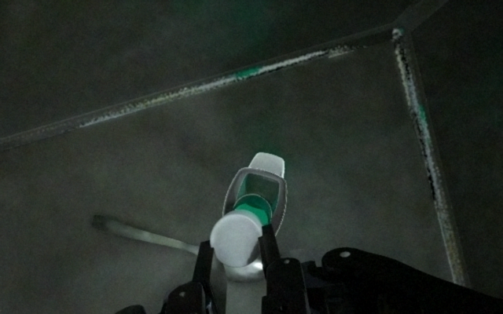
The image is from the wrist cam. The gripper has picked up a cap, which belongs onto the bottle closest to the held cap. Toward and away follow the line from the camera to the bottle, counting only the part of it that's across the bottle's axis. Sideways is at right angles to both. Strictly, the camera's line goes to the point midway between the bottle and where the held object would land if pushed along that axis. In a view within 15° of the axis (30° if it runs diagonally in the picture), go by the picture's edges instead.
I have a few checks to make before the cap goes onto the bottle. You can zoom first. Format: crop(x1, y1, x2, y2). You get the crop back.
crop(190, 160, 310, 280)
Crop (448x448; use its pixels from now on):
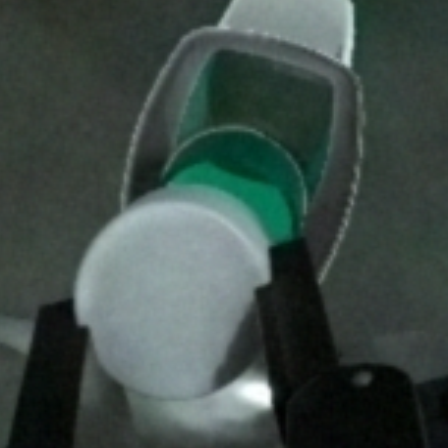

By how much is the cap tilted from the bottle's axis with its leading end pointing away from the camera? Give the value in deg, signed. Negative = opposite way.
7

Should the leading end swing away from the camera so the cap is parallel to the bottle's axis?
no

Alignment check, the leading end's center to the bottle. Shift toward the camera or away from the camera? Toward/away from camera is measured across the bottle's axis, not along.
toward

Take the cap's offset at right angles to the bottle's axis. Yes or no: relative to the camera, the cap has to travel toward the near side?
Yes
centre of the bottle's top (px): (221, 229)
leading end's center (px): (188, 275)
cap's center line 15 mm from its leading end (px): (174, 296)
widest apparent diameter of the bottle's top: 156 px
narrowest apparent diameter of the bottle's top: 149 px
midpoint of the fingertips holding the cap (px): (194, 335)
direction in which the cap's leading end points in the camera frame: [0.08, 0.04, 1.00]
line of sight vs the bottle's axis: 16°
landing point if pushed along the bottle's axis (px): (192, 266)
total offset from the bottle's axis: 6 mm
